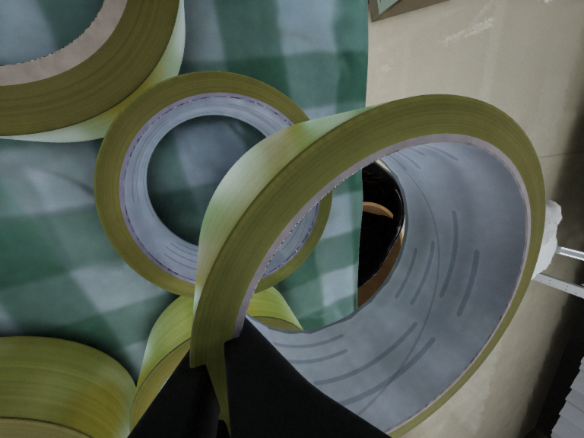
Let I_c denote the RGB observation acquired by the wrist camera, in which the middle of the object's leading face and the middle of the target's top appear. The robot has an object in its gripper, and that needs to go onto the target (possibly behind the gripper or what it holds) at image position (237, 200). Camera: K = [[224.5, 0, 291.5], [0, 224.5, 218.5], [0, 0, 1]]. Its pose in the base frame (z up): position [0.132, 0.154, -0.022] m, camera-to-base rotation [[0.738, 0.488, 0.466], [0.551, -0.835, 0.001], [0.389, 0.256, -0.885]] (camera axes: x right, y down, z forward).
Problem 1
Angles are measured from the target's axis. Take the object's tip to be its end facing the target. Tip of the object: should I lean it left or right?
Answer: Left.

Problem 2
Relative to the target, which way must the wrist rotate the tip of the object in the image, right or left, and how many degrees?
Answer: Left, 3 degrees

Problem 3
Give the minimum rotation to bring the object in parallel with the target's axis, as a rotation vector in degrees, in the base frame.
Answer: [-4, 1, 0]
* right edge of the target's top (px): (333, 192)
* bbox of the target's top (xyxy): [94, 70, 332, 301]

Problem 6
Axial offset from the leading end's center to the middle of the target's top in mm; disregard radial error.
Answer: Unclear when looking along the axis: roughly 13 to 24 mm. A side view would settle it.

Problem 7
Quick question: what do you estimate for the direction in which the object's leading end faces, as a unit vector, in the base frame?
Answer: [0.02, 0.06, -1.00]

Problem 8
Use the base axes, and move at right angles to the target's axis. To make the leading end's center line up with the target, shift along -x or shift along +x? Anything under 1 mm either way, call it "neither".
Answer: -x
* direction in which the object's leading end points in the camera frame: [-0.34, -0.30, 0.89]
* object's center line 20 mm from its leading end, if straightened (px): (360, 271)
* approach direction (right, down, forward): [-0.39, -0.26, 0.88]
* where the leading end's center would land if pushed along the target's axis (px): (302, 230)

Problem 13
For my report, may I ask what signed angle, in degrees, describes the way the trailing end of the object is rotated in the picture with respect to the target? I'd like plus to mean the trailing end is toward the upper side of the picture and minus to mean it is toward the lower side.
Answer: -2°

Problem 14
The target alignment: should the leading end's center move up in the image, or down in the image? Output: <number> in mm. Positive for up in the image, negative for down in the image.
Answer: 16.7

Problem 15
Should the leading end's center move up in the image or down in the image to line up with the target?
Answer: up
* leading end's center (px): (325, 247)
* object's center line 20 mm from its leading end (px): (357, 274)
